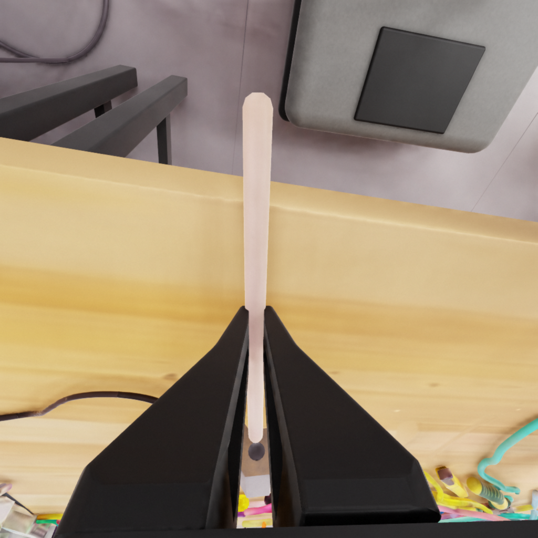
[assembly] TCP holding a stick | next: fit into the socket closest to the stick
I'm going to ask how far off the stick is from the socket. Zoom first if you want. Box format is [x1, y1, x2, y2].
[200, 400, 300, 500]
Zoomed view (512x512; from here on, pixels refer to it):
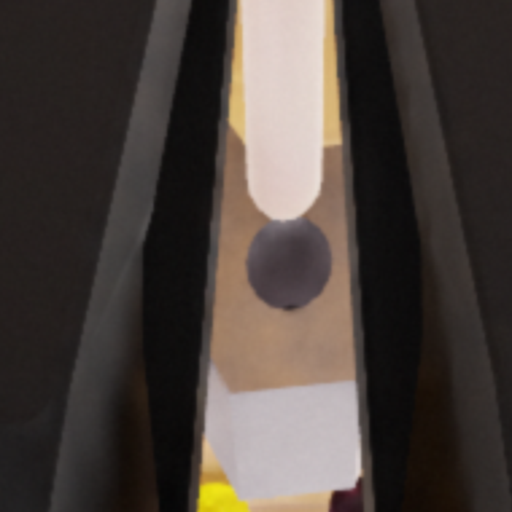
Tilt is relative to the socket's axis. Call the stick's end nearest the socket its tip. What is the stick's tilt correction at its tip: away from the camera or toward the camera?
The tip needs 7° away from the camera.
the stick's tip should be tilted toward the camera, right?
no
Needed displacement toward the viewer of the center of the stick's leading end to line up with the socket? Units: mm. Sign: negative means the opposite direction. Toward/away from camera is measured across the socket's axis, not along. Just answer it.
2.4
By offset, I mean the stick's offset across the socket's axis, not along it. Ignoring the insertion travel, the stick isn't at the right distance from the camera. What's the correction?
Bring it closer to the camera.
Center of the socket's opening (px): [289, 261]
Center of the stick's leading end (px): [284, 196]
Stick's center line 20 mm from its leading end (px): [285, 91]
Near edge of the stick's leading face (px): [284, 227]
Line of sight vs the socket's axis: 19°
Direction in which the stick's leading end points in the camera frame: [-0.03, 0.84, 0.54]
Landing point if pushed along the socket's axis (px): [285, 237]
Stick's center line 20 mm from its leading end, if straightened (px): [283, 114]
